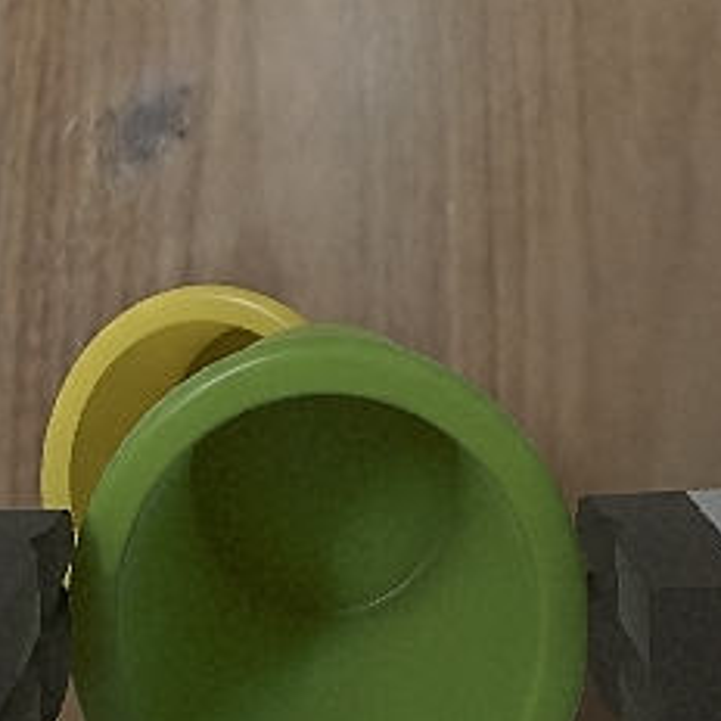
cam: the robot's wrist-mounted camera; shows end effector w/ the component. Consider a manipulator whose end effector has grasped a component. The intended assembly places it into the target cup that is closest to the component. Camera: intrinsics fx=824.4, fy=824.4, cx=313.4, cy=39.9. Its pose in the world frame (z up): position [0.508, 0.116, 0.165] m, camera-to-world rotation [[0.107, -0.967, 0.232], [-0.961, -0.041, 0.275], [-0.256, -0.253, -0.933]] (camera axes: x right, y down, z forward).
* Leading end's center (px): (325, 466)
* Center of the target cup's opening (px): (198, 475)
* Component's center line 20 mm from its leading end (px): (326, 535)
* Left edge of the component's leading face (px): (185, 471)
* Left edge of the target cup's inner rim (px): (67, 466)
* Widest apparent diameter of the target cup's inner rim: 325 px
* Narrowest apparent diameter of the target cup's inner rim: 272 px
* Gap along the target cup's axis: 6 mm
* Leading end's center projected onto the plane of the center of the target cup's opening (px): (335, 457)

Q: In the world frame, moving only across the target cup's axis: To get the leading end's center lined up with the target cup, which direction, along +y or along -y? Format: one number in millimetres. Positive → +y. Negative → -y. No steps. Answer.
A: 21

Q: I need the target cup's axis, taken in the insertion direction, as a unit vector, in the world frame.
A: [0.00, 0.00, -1.00]

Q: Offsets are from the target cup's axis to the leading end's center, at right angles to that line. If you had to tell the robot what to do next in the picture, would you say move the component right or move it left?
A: I'd say move it left.

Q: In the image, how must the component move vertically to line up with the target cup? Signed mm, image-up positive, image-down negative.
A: -4 mm

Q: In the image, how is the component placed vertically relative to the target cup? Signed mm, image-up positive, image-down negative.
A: +4 mm

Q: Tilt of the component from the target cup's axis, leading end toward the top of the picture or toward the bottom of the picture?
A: Up

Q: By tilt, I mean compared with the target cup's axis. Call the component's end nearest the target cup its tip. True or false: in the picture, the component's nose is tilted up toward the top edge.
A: True

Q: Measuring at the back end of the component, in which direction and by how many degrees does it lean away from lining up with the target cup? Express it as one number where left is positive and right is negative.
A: -14°

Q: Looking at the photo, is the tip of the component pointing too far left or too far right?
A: It's pointing too far left.

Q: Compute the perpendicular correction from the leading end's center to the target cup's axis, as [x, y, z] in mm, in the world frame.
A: [-6.0, 20.8, 0.0]
